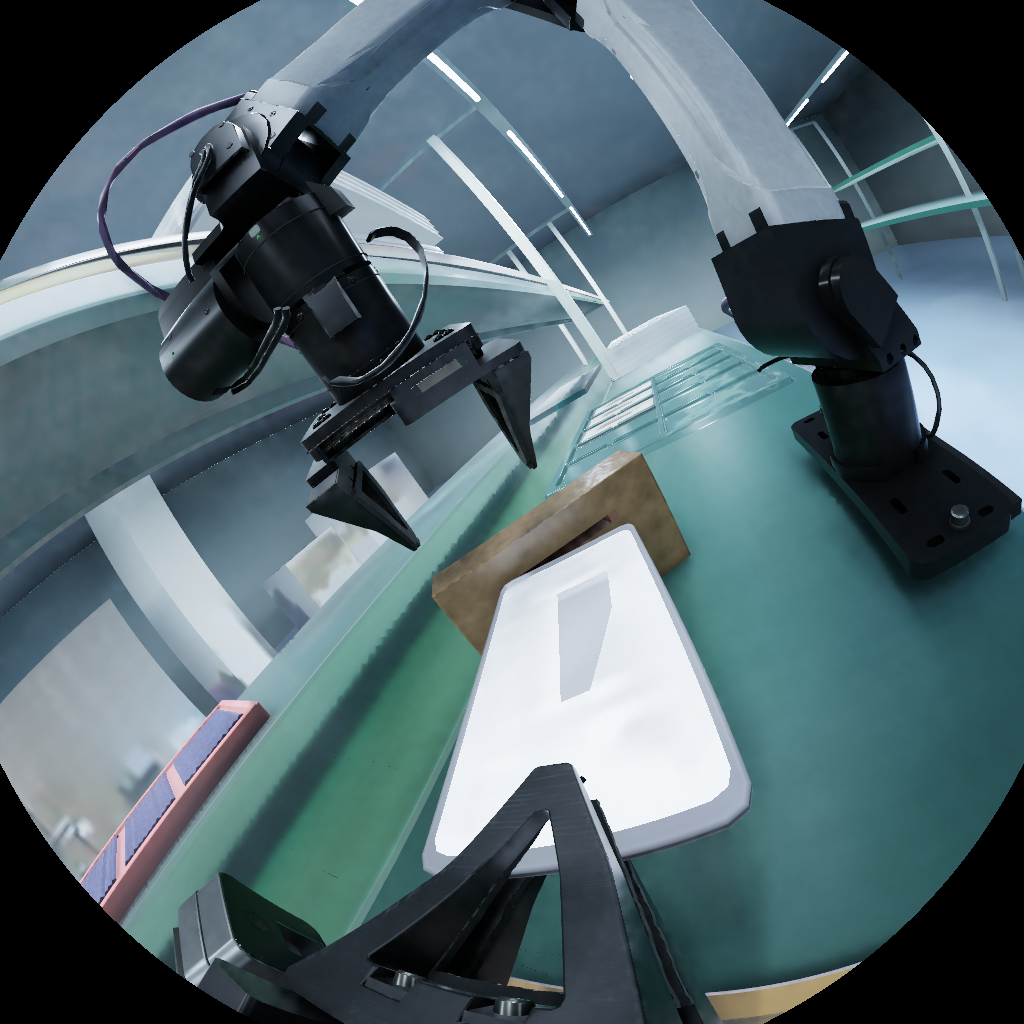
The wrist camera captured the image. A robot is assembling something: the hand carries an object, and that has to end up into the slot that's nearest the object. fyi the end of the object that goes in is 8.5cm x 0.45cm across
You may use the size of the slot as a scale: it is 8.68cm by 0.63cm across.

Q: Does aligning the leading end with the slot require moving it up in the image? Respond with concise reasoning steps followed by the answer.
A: Leading end at (567, 557), slot at (556, 556)
Gap along the axis ≈ 26.8 mm
Pushed straight in, it lands at (554, 544)
Its miss has a component of 12.3 px up in the image
Scale that way ≈ 1.49 px/mm
Offset = 12.3 / 1.49 = 8.3 mm
So: no
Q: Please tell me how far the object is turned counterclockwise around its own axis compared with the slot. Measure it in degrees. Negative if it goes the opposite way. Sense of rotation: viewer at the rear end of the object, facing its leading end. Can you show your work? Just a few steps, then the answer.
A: Across its leading end, its midline runs from (510, 584) to (626, 526)
Matched to the slot, that would run from (511, 586) to (625, 524)
So it's rolled about 2° clockwise
So: -2
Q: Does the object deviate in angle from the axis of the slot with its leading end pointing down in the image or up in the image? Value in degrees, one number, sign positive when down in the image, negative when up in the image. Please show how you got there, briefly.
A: Leading end at (567, 557)
50 mm back along its center line: (568, 600)
If it were straight, that would be at (598, 589)
The difference has a component of 10.2 px down in the image
At about 1.98 px/mm, that's 10.2 / 1.98 = 5.2 mm
Its rear end leans asin(5.2 / 50) = 6° that way, so its leading end points up in the image
So: -6
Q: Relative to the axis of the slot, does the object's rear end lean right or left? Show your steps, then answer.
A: Leading end at (567, 557)
50 mm back along its center line: (568, 600)
If it were straight, that would be at (598, 589)
The difference has a component of 28.4 px left
At about 2.04 px/mm, that's 28.4 / 2.04 = 13.9 mm
Its rear end leans asin(13.9 / 50) = 16° that way, so its leading end points right
So: left
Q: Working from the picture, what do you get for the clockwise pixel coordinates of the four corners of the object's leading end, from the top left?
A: (508, 581), (624, 523), (627, 530), (512, 587)
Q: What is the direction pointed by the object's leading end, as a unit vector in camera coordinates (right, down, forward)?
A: [0.11, -0.30, 0.95]
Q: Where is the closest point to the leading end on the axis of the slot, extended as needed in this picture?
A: (568, 570)
